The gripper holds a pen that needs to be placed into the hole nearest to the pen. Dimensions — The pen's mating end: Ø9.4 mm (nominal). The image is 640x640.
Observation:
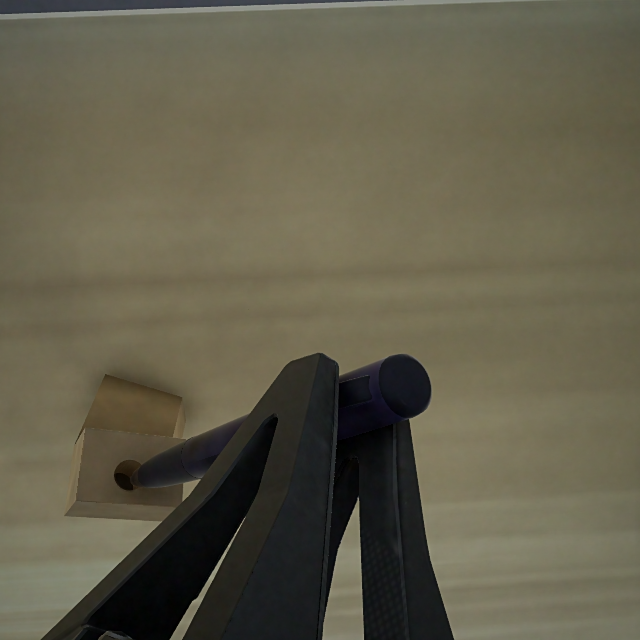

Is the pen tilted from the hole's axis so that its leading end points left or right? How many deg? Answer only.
left, 9 degrees
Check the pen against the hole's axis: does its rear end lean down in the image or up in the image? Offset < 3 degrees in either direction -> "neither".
down
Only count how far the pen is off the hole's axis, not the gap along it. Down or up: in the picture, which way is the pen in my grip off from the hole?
down
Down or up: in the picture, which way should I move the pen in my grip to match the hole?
up
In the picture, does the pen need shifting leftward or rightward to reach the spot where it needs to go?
It needs shifting leftward.
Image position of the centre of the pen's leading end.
(135, 479)
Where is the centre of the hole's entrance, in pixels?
(129, 475)
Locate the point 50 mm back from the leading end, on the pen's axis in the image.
(205, 455)
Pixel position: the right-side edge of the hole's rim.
(145, 477)
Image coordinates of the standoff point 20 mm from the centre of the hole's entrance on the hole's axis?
(145, 458)
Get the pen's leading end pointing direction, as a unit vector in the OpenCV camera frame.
[-0.60, 0.32, 0.73]
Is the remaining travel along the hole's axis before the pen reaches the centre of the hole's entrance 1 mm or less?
yes
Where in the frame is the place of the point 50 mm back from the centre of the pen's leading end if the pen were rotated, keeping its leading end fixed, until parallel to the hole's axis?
(179, 433)
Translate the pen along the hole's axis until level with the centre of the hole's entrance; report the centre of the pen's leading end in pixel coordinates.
(135, 480)
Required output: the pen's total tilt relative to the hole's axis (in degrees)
11 degrees
